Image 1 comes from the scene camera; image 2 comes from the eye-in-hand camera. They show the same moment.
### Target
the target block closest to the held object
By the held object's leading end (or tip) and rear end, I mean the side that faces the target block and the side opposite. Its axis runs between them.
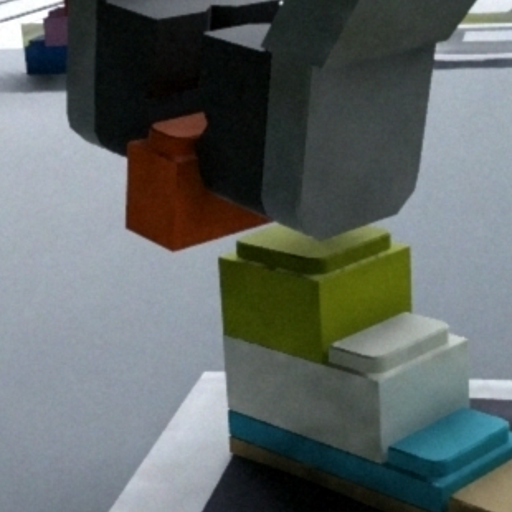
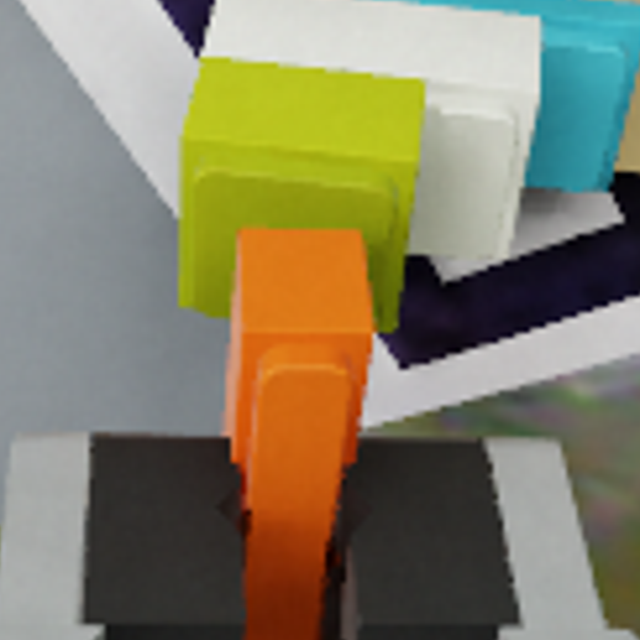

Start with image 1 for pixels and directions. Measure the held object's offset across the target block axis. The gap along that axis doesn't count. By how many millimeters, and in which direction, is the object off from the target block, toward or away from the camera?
7 mm toward the camera
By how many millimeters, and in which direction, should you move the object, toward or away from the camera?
7 mm away from the camera
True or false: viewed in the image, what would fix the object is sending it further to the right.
True
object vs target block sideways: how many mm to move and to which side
6 mm, right
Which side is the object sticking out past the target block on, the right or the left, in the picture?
left
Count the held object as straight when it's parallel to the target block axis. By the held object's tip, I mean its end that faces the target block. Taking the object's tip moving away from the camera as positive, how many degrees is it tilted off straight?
6°
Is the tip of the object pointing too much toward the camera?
No
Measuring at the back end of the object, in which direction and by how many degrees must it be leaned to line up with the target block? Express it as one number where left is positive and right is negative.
+7°
